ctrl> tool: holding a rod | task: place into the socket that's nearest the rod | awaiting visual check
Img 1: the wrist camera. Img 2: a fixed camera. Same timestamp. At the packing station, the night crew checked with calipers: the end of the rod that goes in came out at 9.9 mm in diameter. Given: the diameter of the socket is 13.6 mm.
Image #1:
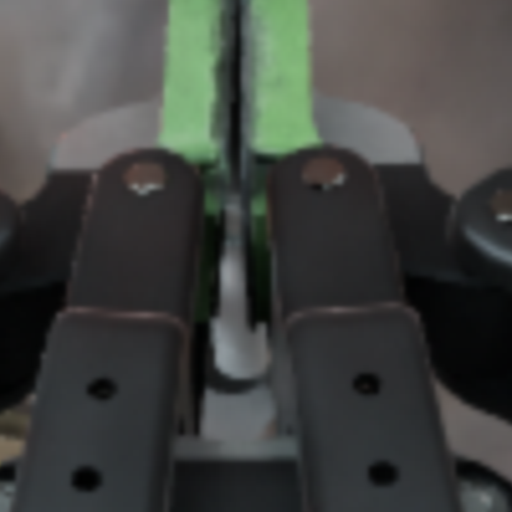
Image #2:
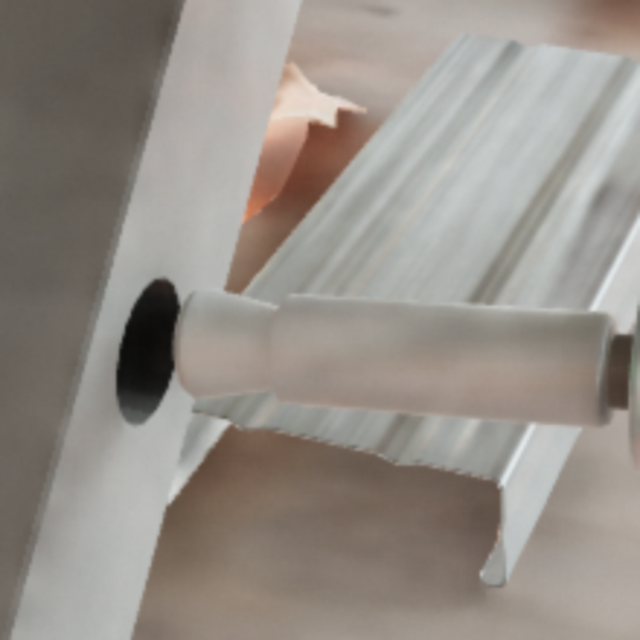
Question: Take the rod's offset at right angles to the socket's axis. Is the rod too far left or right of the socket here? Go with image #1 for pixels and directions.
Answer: right
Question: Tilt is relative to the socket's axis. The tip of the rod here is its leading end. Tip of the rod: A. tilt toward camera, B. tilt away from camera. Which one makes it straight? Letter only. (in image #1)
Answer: A
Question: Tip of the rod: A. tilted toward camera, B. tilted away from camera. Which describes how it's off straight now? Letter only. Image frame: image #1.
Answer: B
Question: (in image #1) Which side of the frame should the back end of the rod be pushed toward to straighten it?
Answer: Right
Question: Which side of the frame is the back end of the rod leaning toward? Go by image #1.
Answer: Left
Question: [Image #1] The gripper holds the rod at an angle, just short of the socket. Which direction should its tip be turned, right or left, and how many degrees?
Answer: Left, 3 degrees
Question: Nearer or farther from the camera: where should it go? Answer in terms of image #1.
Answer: farther
